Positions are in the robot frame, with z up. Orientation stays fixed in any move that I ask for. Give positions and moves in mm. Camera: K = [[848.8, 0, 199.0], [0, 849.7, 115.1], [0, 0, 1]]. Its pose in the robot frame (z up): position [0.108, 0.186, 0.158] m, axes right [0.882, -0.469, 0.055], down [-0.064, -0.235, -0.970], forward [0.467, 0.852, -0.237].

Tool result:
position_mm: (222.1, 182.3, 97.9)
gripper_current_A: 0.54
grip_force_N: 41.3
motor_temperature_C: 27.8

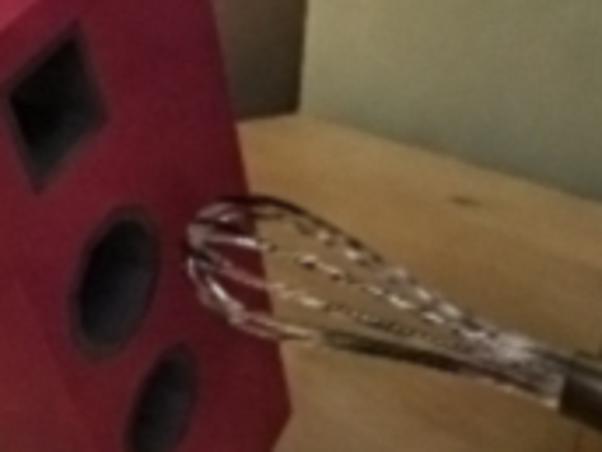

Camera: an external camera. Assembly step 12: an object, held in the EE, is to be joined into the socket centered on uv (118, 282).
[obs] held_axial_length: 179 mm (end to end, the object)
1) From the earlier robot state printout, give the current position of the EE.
(222.1, 182.3, 97.9)

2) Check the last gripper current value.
0.54 A

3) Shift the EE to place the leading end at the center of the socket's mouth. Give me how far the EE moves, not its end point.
(-5.4, 15.1, -13.3)
